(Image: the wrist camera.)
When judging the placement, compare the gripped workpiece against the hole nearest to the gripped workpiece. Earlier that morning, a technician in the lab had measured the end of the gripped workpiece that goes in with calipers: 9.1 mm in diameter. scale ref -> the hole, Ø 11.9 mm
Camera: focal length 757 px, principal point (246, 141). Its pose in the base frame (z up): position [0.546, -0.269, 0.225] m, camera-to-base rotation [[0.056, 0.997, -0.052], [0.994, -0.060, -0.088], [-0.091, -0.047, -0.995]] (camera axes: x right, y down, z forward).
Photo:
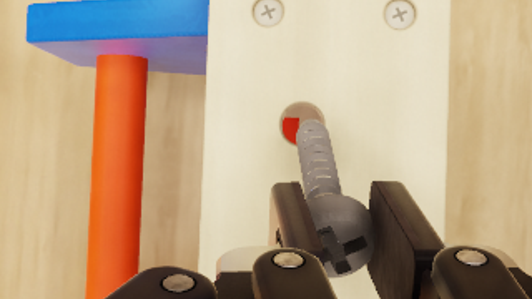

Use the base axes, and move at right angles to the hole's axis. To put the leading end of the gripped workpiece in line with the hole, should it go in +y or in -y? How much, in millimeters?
2.4 mm -y

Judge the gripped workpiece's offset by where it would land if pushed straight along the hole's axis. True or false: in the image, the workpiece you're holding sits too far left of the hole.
False

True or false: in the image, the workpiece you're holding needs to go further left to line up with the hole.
True

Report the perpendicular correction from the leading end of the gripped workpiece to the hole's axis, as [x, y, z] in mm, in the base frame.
[-1.4, -2.4, 0.0]

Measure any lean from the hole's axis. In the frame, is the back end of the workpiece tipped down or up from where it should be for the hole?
down

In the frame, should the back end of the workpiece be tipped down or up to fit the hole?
up

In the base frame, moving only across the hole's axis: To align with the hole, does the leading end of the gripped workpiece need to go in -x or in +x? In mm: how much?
1.4 mm -x

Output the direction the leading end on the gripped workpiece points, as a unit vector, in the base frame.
[-0.61, -0.07, -0.79]

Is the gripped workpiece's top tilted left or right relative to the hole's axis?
right

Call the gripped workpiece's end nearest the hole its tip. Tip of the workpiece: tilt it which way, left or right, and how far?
6° to the right

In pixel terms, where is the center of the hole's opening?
(302, 124)

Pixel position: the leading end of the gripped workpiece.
(310, 127)

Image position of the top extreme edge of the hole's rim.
(302, 102)

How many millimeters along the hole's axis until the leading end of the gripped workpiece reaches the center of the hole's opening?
Unclear when looking along the axis: about 0 to 19 mm. A side view would help.

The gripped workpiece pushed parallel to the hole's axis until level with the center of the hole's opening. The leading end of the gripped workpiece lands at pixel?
(310, 128)

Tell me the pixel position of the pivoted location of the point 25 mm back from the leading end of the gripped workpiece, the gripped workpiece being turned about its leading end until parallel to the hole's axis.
(310, 120)
